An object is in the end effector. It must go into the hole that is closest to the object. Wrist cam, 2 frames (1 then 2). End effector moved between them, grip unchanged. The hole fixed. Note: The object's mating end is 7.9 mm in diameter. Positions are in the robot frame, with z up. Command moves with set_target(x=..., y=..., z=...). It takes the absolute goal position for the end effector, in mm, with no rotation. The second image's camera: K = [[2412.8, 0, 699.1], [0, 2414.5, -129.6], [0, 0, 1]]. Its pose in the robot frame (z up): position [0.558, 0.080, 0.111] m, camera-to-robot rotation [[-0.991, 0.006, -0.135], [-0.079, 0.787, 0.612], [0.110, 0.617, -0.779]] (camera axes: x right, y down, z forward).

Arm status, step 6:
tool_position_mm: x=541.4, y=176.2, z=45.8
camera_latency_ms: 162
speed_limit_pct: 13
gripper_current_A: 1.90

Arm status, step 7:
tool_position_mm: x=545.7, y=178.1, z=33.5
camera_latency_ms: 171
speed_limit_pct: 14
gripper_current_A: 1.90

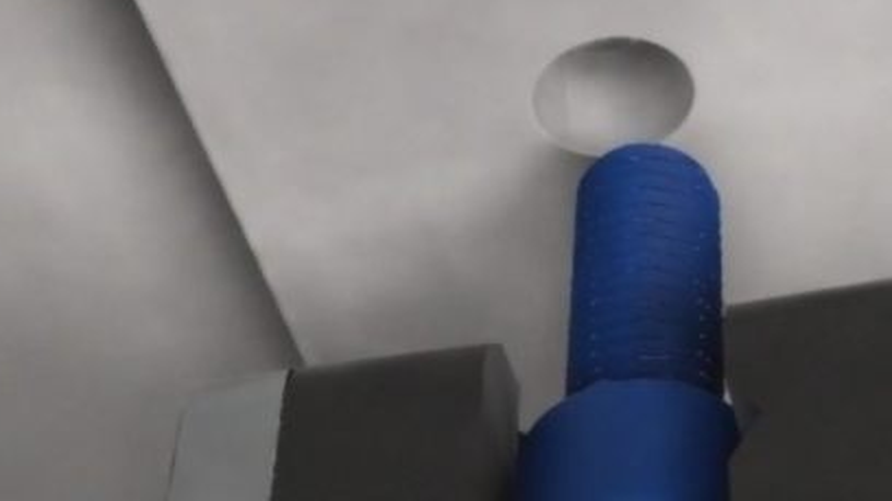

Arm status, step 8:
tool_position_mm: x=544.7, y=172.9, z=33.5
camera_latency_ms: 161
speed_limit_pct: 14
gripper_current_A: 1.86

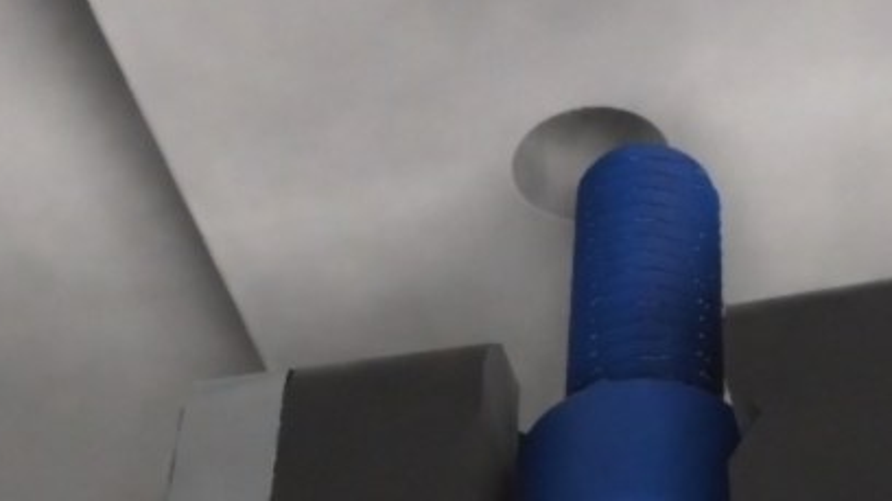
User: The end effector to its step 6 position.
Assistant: set_target(x=541.4, y=176.2, z=45.8)
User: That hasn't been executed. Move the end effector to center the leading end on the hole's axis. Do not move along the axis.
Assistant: set_target(x=547.4, y=174.9, z=33.5)
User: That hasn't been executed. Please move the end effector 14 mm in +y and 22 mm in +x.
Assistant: set_target(x=566.7, y=186.9, z=33.5)
